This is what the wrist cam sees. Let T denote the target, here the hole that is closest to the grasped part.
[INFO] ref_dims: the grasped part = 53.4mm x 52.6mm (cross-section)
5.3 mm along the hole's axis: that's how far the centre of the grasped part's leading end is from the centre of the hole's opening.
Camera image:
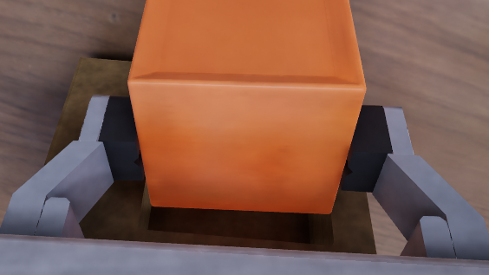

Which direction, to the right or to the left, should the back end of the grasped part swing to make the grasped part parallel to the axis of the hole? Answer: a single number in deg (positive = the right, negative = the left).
5
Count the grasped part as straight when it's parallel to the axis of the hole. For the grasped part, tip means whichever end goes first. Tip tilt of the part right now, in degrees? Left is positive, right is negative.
-5°
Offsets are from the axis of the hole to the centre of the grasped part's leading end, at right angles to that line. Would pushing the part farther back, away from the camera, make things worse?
Yes
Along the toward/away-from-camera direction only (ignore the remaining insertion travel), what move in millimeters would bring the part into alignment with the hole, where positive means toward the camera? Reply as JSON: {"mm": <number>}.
{"mm": 3}
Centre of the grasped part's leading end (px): (241, 141)
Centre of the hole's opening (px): (238, 157)
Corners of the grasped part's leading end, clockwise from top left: (169, 81), (317, 85), (331, 215), (150, 207)
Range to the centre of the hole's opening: 17.8 cm
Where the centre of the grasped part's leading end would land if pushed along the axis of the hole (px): (240, 150)
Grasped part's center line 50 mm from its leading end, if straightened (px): (261, 23)
